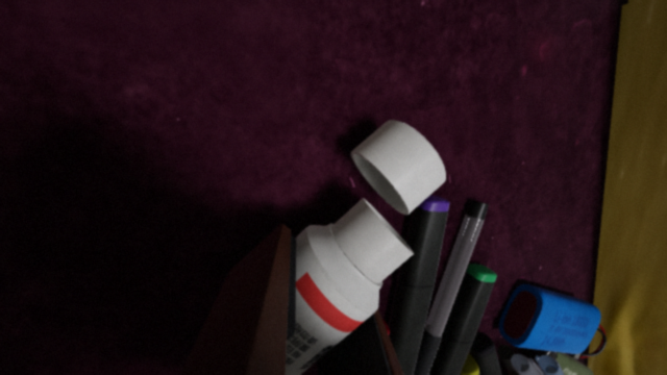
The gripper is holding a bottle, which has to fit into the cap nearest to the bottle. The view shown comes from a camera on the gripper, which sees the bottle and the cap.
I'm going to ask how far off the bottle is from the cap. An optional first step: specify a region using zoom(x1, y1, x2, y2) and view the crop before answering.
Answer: zoom(250, 95, 530, 375)
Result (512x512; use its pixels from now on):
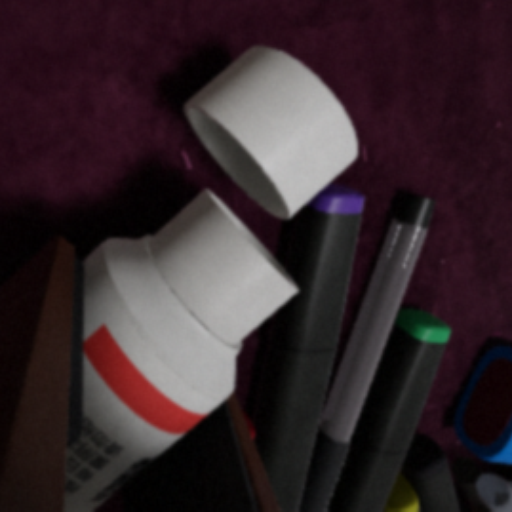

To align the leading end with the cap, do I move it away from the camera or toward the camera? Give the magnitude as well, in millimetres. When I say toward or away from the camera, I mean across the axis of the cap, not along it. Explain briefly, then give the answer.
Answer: Leading end at (251, 237), cap at (233, 162)
Gap along the axis ≈ 7.9 mm
Pushed straight in, it lands at (282, 209)
Its miss has a component of 3.6 px toward the camera
Scale that way ≈ 1.04 px/mm
Offset = 3.6 / 1.04 = 3.5 mm
So: 3.5 mm away

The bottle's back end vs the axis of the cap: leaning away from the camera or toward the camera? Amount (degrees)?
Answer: 10° away

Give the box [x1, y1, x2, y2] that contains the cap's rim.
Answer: [188, 108, 284, 214]

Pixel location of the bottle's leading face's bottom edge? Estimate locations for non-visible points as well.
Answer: (298, 288)

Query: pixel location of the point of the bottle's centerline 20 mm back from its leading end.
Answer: (173, 306)

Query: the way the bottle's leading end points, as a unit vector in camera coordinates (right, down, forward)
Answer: [0.73, -0.68, -0.11]

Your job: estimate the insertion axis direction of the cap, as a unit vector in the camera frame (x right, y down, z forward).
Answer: [0.76, -0.65, 0.06]

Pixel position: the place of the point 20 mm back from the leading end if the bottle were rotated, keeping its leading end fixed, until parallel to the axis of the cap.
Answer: (170, 308)
